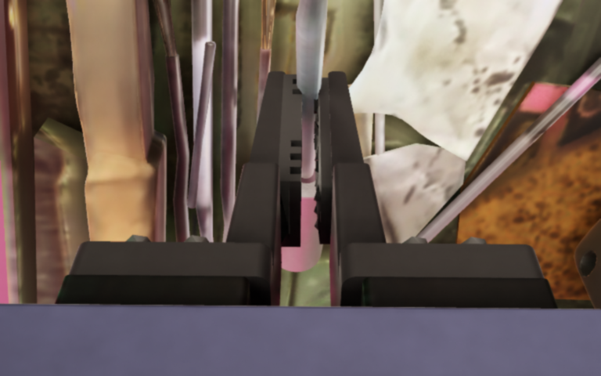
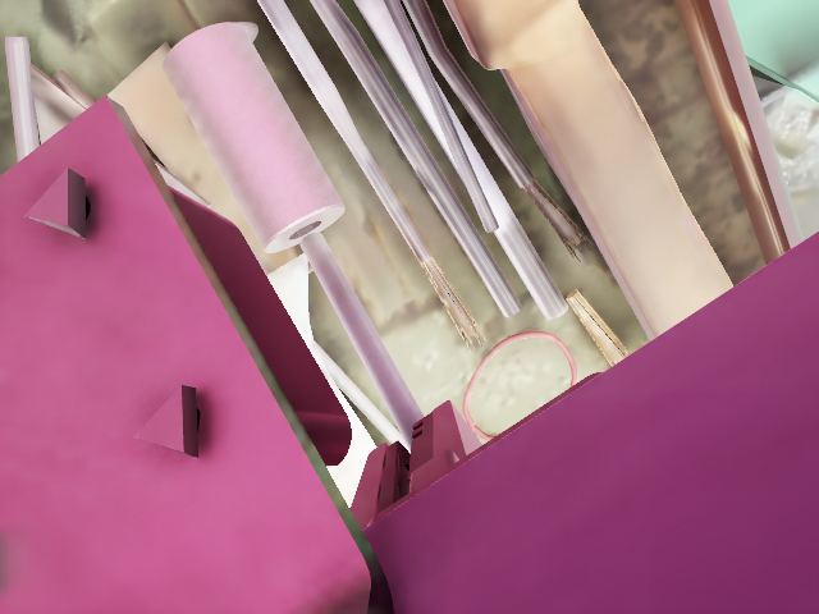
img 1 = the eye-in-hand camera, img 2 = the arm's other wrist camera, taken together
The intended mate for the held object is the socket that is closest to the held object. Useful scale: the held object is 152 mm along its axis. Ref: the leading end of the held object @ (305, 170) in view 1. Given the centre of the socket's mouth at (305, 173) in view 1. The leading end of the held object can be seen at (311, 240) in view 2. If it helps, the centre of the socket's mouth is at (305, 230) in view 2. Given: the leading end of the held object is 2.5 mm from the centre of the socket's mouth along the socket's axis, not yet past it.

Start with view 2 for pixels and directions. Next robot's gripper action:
Tilt the held object's back end 23° away from the camera, pivoting on its leading end. Move the held object 1.0 mm away from the camera. Then push it straight in.
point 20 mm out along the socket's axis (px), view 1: (312, 127)
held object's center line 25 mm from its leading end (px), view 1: (306, 141)
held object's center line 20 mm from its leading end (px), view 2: (356, 320)
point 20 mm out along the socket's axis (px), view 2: (355, 319)
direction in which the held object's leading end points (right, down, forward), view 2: [-0.46, -0.77, 0.44]
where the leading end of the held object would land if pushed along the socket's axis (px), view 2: (305, 229)
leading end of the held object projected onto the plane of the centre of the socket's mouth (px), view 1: (305, 176)
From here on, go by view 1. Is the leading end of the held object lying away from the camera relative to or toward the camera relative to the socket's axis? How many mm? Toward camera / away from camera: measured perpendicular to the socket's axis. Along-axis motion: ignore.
1.0 mm toward
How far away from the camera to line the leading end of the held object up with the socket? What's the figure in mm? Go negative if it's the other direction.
1.0
